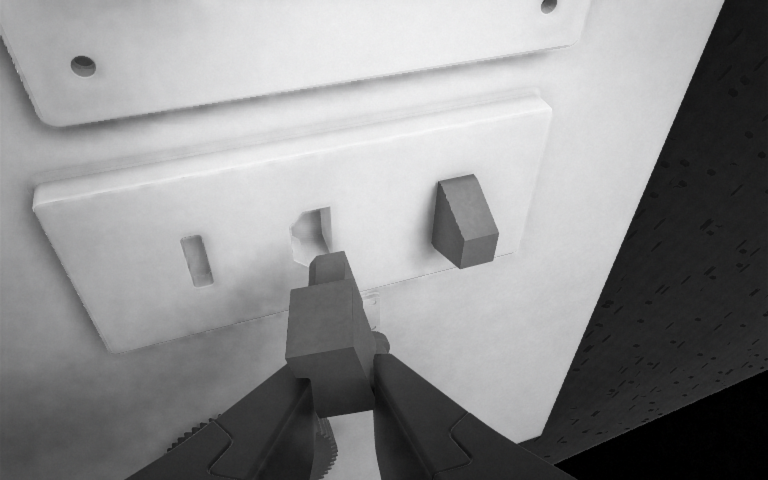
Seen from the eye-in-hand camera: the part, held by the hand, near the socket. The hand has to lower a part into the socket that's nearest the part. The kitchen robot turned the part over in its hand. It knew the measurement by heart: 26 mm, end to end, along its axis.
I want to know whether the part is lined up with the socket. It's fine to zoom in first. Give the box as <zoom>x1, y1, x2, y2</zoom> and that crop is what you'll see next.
<zoom>230, 110, 560, 440</zoom>
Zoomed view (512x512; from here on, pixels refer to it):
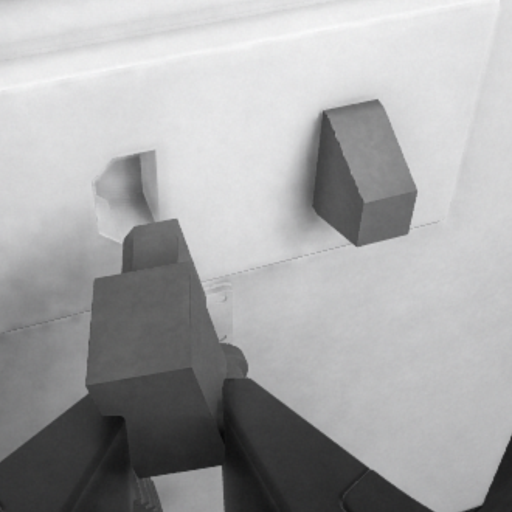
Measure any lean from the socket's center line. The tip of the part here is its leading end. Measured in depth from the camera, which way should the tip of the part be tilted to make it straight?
Toward the camera
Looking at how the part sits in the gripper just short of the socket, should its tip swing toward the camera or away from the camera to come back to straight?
Its tip should swing 4° toward the camera.
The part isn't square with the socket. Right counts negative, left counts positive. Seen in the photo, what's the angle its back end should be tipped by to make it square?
-16°
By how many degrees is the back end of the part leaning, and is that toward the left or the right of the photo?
16°, toward the left.
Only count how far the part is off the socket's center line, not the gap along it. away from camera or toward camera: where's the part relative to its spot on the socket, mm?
toward camera, 6.1 mm
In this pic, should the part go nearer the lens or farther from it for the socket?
Farther
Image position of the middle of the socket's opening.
(129, 201)
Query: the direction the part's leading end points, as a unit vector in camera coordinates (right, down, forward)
[-0.06, -0.69, 0.72]
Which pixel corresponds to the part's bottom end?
(164, 264)
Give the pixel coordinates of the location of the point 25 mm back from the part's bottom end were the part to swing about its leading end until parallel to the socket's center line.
(222, 411)
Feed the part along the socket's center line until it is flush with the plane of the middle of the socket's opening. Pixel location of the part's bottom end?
(127, 172)
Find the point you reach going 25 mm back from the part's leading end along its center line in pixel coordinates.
(163, 419)
